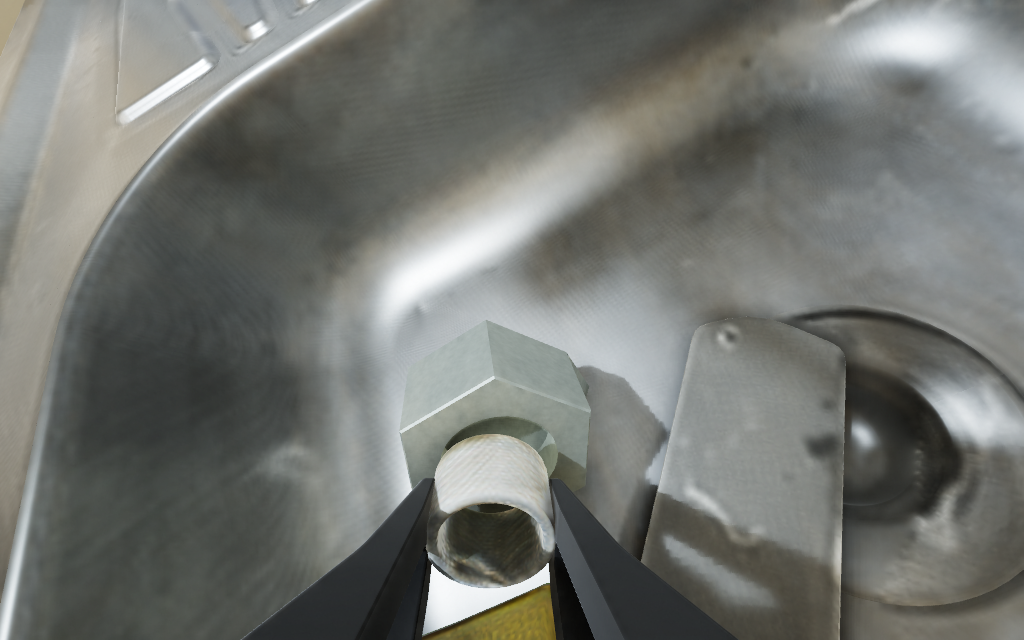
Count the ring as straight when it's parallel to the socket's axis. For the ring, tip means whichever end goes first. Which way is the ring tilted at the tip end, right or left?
Right
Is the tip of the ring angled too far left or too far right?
Too far right
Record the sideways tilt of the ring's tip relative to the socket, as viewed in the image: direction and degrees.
Right, 5°
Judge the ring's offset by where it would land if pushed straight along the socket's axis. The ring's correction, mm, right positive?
3 mm
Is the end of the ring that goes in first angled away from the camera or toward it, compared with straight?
away
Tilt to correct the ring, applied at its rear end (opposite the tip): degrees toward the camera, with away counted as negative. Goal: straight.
-6°
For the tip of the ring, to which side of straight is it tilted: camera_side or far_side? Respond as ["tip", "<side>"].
["tip", "far_side"]
